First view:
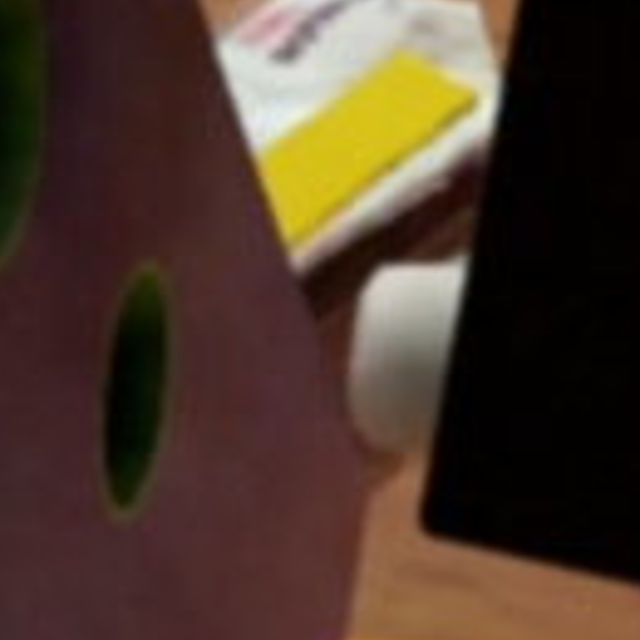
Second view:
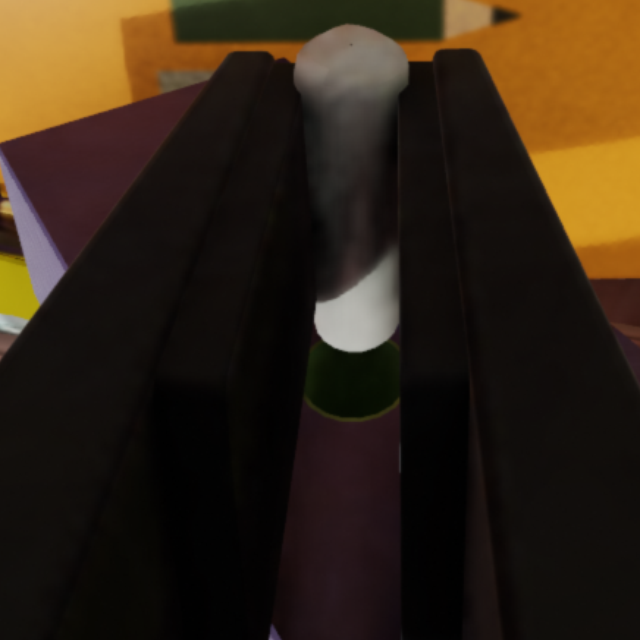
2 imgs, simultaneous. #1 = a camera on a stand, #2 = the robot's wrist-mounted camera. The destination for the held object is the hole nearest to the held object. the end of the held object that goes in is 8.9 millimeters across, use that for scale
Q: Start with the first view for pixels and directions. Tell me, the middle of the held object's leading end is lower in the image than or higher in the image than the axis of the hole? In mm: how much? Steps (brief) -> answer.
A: Leading end at (350, 355), hole at (136, 389)
Gap along the axis ≈ 10.4 mm
Pushed straight in, it lands at (130, 333)
Its miss has a component of 55.2 px up in the image
Scale that way ≈ 21.43 px/mm
Offset = 55.2 / 21.43 = 2.6 mm
Final answer: higher, 2.6 mm

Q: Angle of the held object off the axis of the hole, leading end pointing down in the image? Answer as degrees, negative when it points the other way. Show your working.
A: Leading end at (350, 355)
10 mm back along its center line: (567, 371)
If it were straight, that would be at (567, 377)
The difference has a component of 5.2 px up in the image
At about 22.26 px/mm, that's 5.2 / 22.26 = 0.2 mm
Its back end leans asin(0.2 / 10) = 1° that way, so its leading end points down in the image
Final answer: 1

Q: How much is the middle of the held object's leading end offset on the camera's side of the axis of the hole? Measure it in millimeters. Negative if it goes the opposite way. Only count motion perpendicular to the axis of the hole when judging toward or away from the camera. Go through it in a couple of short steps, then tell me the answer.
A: The first view: leading end at (350, 355), hole at (136, 389)
The second view: leading end at (357, 327), hole at (354, 373)
Let g be the gap along the axis, d the offset away from the first view's camera, and s the offset downward in the first view
s ≈ -2.6 mm
In the first view it looks 9.5 mm out along the axis: 0.97 g + 0.25 d = 9.5
In the second view it looks 0.3 mm across the axis (right is positive): -0.81 d + 0.59 s = 0.3
Solving: g = 10.4 mm, d = -2.3 mm
Final answer: 2.3
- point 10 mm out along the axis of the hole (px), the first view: (344, 411)
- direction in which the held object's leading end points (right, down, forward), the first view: [-0.98, -0.06, 0.20]
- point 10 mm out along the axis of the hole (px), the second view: (353, 305)
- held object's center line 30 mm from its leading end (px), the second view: (352, 64)
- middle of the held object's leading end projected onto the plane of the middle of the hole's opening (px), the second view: (357, 399)

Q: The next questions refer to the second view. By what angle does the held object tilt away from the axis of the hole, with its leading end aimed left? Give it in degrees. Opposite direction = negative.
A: 0
